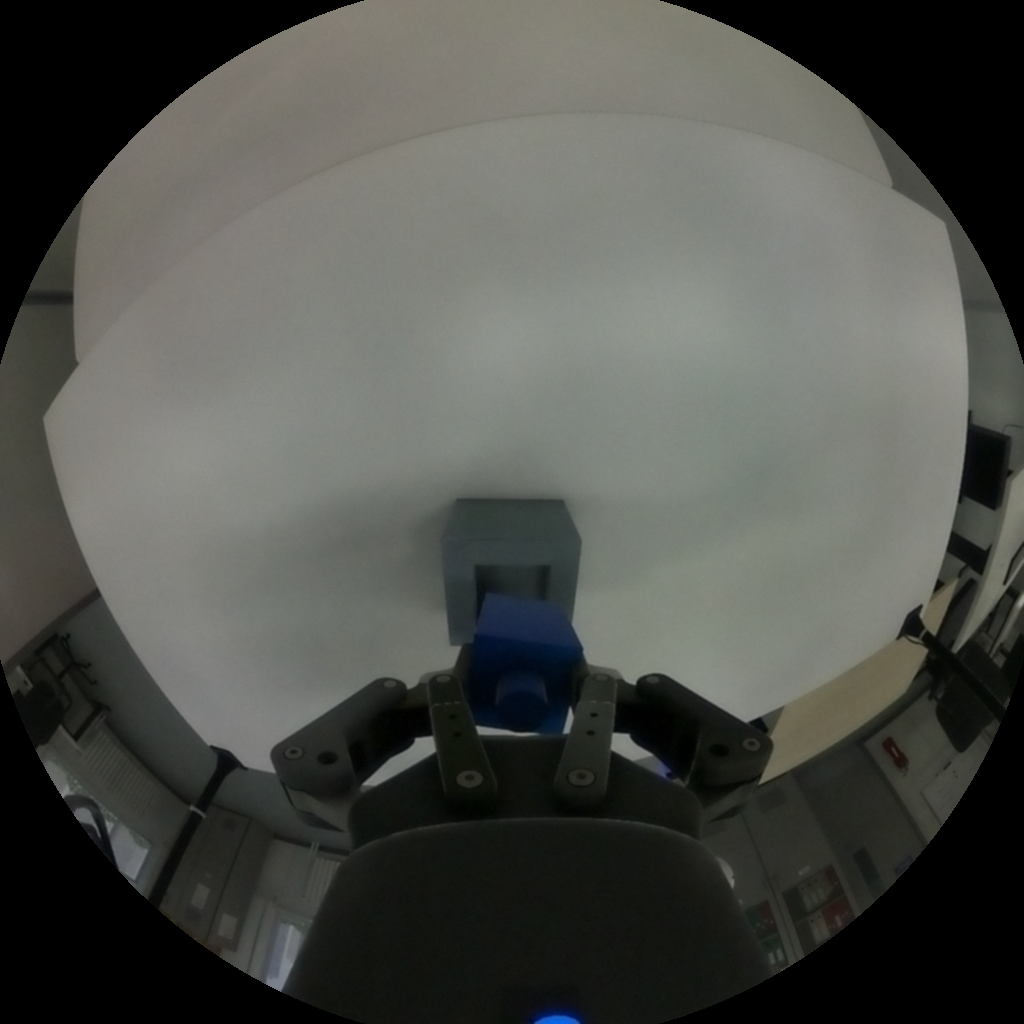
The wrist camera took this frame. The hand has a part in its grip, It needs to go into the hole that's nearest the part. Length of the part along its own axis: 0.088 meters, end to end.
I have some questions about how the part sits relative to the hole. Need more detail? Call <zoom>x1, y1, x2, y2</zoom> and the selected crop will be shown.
<zoom>380, 470, 710, 800</zoom>
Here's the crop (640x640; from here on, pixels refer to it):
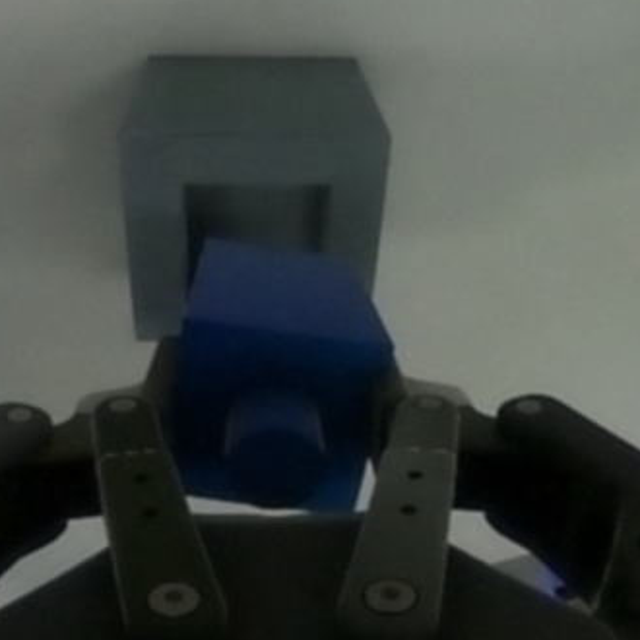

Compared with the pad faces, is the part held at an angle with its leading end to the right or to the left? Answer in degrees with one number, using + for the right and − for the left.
-0.3

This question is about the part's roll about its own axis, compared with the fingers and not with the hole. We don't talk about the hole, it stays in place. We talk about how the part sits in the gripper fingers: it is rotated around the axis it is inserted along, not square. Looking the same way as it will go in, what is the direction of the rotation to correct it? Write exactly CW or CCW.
CCW

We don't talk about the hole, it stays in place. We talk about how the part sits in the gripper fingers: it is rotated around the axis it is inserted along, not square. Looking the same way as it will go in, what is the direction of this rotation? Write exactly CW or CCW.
CW

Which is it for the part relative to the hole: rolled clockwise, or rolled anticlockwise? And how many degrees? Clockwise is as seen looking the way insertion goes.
Clockwise, 8.1°

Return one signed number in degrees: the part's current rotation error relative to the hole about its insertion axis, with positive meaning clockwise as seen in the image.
8.1

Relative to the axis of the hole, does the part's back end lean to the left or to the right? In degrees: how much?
Left, 0.4°

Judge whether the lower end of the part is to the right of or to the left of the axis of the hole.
Right

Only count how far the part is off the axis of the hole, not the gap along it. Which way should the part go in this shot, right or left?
It should go left.

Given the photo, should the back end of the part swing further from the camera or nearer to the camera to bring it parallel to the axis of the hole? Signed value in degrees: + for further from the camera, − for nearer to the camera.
19.6
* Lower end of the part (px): (268, 317)
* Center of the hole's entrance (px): (254, 247)
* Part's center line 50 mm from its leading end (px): (271, 387)
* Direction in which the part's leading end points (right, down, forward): [0.00, -0.02, 1.00]
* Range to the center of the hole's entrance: 25.2 cm
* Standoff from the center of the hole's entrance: 39.1 mm
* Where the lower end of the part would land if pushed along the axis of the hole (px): (264, 246)
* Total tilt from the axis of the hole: 19.6°
